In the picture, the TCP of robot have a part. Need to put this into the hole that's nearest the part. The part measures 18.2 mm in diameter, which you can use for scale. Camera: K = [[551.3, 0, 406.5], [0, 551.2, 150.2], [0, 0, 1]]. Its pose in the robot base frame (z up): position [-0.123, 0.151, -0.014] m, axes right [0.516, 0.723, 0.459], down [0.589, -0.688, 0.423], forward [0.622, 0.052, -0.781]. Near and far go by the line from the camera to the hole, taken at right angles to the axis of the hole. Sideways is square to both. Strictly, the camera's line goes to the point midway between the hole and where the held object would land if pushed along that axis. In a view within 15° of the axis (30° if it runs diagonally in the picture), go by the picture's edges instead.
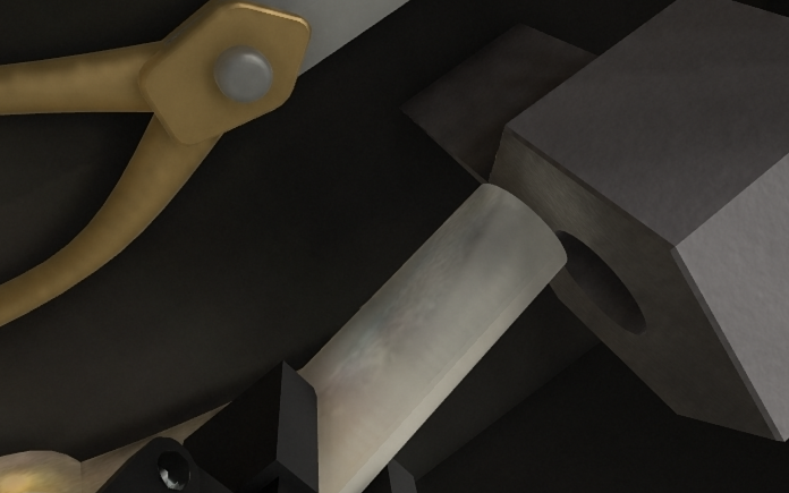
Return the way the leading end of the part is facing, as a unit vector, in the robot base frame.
[0.09, 0.99, -0.13]

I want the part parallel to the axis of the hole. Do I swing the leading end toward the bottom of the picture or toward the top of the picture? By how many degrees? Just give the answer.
down, 9 deg

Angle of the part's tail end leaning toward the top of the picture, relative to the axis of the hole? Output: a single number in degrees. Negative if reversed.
-9

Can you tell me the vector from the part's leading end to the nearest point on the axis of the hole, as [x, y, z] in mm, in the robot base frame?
[13.6, -2.5, 8.1]

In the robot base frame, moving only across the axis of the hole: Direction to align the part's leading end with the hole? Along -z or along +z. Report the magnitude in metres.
+z, 0.0081 m

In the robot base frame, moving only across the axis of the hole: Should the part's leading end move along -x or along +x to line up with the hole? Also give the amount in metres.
+x, 0.0136 m

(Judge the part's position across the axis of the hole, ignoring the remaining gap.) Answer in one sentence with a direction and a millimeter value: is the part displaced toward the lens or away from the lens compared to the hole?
It is displaced 6.9 mm toward the lens.

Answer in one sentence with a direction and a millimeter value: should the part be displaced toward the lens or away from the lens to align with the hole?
It should be displaced 6.9 mm away from the lens.

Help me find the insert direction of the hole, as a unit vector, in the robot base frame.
[0.18, 0.98, 0.00]

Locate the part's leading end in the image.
(522, 222)

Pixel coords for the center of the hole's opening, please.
(596, 281)

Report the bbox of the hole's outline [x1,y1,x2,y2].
[552, 230, 646, 334]

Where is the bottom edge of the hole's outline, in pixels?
(642, 335)

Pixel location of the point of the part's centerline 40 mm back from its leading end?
(344, 414)

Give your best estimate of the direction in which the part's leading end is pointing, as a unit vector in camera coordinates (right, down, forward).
[0.70, -0.68, 0.21]

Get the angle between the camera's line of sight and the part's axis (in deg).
75 deg

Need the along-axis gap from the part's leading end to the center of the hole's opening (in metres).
0.0050 m

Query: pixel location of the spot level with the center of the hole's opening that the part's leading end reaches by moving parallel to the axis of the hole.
(546, 204)

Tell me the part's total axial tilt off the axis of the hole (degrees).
9 deg
